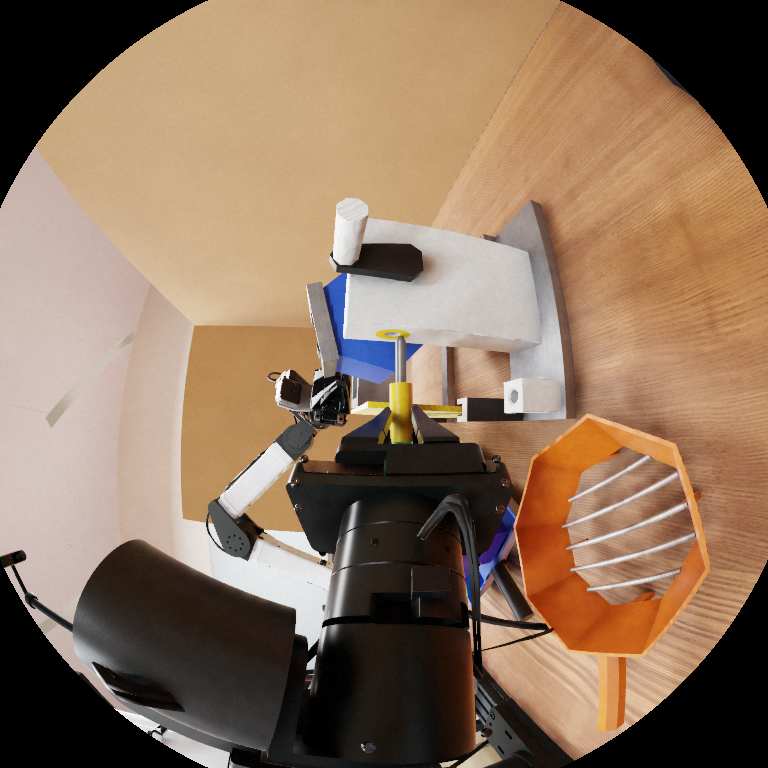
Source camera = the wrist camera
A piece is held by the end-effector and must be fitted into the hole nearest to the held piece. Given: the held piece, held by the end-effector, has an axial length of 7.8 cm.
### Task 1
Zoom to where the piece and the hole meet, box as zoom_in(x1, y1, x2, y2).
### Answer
zoom_in(350, 280, 450, 380)
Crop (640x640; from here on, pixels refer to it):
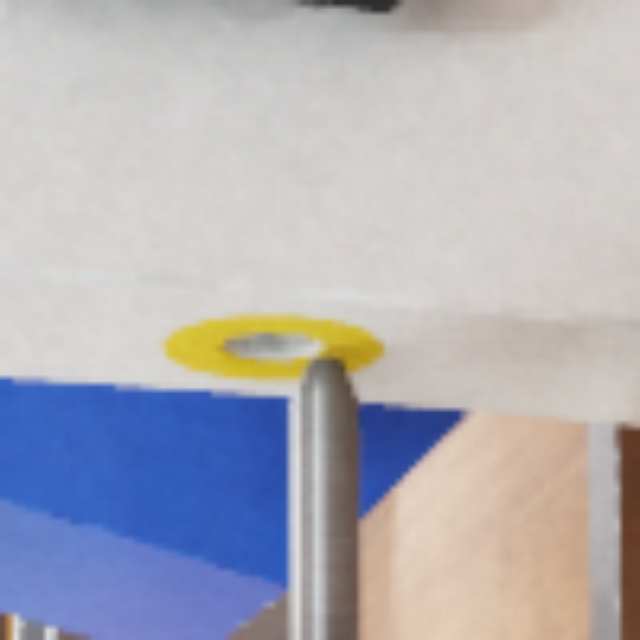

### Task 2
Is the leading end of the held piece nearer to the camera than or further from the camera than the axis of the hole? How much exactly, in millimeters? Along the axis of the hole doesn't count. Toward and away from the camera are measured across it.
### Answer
Can't tell exactly from this view: probably between 2 mm nearer and 9 mm further. I'd look again from closer, or from another side.

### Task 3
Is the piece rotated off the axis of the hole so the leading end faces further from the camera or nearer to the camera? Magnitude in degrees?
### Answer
further, 1°

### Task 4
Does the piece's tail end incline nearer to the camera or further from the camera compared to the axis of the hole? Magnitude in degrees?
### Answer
nearer, 1°

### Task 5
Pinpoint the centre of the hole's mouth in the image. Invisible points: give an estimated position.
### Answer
[272, 349]

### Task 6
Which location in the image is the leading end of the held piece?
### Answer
[324, 360]

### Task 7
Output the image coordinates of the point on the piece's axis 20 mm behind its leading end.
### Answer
[326, 526]

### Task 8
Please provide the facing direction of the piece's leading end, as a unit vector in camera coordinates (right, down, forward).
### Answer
[0.01, -0.99, 0.15]

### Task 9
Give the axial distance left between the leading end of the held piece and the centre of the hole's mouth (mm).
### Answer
1 mm

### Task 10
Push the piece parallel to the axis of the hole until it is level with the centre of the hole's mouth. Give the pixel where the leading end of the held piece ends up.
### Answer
[324, 354]

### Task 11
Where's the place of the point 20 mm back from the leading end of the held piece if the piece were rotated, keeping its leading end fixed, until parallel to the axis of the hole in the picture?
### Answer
[324, 526]
